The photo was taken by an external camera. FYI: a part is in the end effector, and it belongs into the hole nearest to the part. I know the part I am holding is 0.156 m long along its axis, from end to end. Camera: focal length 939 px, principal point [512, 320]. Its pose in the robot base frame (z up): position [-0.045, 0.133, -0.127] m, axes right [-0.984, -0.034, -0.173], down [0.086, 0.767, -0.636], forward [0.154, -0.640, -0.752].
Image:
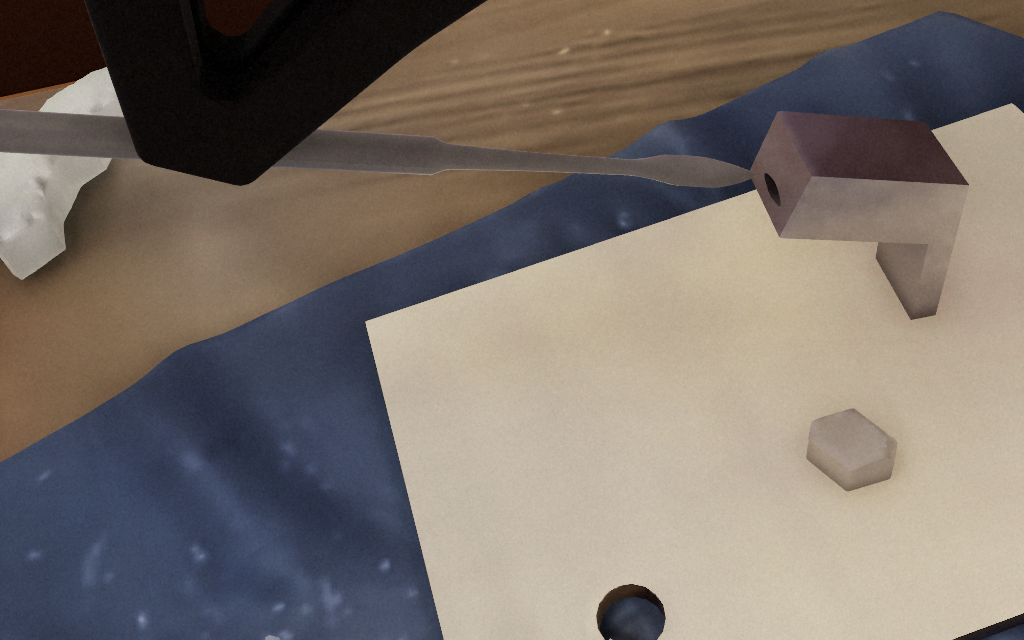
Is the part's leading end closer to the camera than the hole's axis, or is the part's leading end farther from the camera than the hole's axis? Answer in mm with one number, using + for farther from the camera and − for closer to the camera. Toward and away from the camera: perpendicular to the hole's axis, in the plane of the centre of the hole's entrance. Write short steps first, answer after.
Leading end at [755, 174], hole at [772, 188]
Gap along the axis ≈ 8.0 mm
Pushed straight in, it lands at [802, 177]
Its miss has a component of 28.9 px closer to the camera
Scale that way ≈ 3.16 px/mm
Offset = 28.9 / 3.16 = 9.1 mm
Final answer: -9.1
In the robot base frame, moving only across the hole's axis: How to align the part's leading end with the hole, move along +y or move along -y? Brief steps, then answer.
Move down in the image ≈ 2.1 mm, along [0.16, 0.66, -0.74]
Move farther from the camera ≈ 9.1 mm, along [0.36, -0.74, -0.58]
y: 2.1 × 0.66 + 9.1 × -0.74 = -5.3 mm
Final answer: -y
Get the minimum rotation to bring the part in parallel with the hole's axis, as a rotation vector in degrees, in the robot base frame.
[0, 0, -1]
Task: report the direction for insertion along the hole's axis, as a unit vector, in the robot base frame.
[-0.92, -0.17, -0.35]
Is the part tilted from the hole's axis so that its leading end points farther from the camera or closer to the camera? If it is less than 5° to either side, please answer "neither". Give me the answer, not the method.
neither
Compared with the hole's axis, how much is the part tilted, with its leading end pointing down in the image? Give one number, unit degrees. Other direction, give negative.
0
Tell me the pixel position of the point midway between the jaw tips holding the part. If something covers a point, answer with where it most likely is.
[195, 155]
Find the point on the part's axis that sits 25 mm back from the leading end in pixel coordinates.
[602, 166]
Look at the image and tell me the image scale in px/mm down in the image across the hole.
6.1
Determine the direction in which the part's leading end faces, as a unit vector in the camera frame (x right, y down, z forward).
[0.97, 0.01, 0.24]
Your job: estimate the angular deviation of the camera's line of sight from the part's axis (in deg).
62
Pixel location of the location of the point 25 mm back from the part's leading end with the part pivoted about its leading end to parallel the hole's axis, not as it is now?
[601, 165]
